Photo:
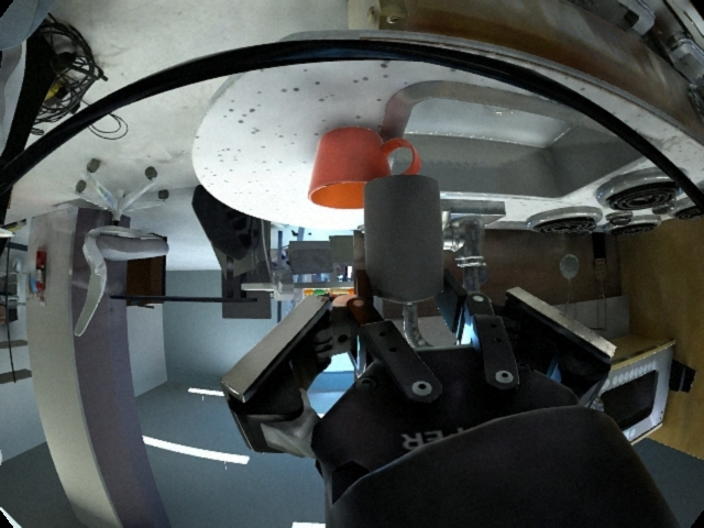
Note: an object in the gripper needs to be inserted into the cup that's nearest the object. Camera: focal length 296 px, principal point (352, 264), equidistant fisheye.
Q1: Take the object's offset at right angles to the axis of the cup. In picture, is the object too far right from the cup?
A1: Yes
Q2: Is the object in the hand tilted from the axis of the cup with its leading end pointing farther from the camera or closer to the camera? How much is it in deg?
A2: Closer, 4°
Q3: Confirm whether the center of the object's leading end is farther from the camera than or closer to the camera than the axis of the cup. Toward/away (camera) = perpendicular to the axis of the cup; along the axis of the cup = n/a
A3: Closer
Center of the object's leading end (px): (400, 186)
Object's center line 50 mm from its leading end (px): (405, 275)
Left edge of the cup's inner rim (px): (311, 200)
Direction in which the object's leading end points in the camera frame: [-0.03, -1.00, 0.03]
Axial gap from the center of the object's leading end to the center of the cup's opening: 3 mm
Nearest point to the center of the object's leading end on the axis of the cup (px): (352, 202)
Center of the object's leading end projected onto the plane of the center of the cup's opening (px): (400, 180)
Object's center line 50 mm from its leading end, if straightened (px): (406, 275)
